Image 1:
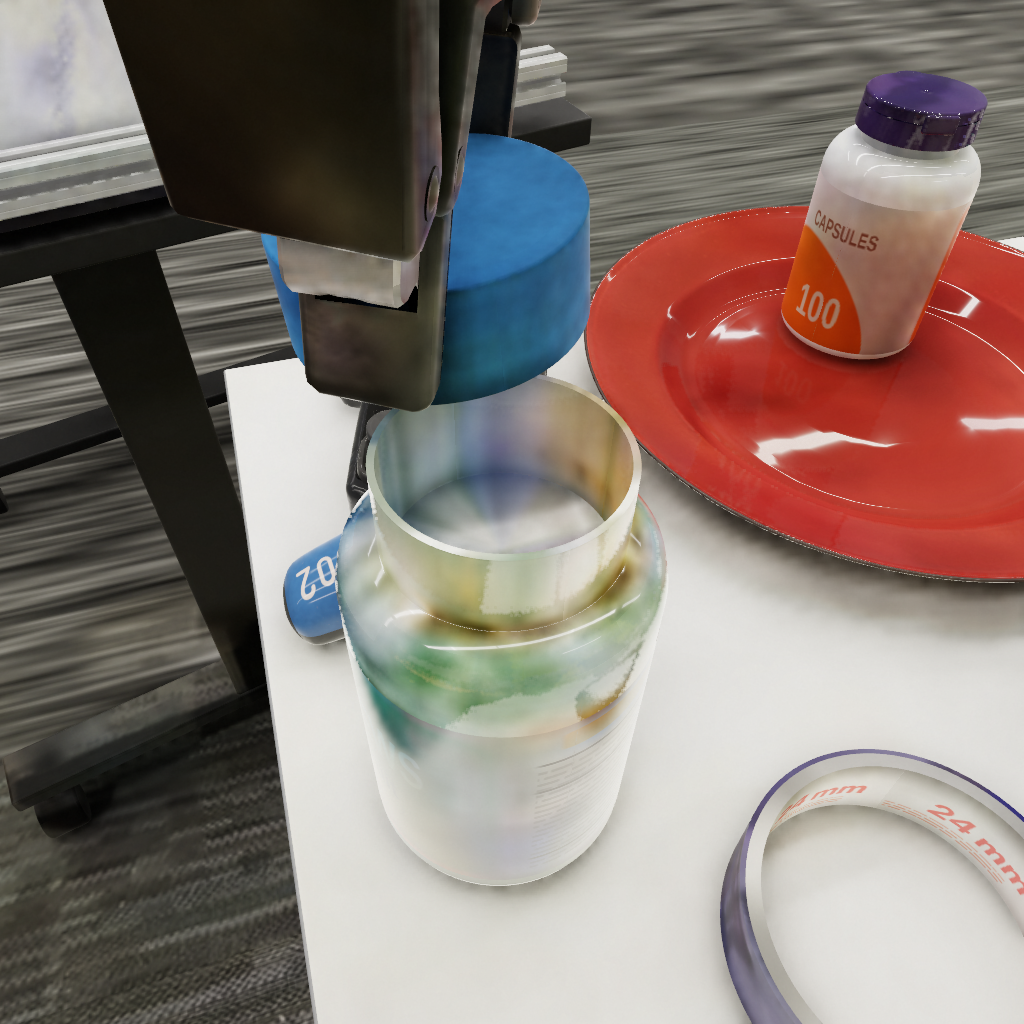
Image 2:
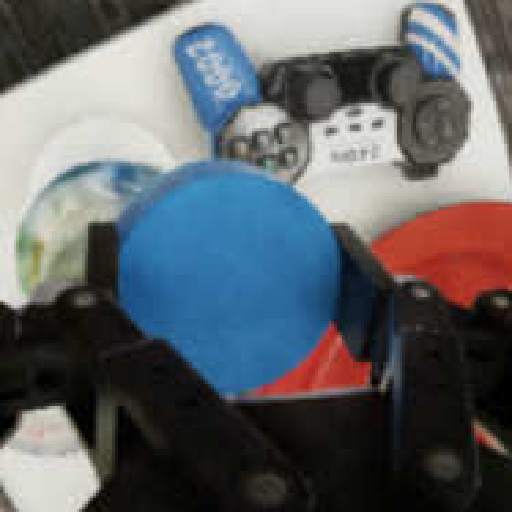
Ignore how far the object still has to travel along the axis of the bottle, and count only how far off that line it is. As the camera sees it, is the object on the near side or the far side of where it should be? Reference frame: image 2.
the near side
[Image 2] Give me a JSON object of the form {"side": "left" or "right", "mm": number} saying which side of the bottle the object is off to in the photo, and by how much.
{"side": "right", "mm": 28.6}
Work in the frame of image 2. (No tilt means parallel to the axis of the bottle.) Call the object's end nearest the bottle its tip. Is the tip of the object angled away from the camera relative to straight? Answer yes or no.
yes
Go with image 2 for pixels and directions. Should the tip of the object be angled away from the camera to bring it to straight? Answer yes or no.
no
